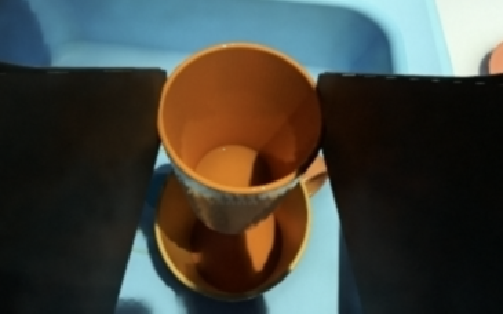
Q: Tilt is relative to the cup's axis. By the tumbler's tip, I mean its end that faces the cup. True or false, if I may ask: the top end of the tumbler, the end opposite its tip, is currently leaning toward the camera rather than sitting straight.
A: True

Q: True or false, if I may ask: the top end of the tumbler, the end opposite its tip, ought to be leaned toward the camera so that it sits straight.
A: False

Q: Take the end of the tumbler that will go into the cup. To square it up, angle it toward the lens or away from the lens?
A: Toward the lens

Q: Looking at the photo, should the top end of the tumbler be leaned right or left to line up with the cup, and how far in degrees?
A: Left, 5°

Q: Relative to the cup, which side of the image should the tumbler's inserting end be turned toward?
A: Right
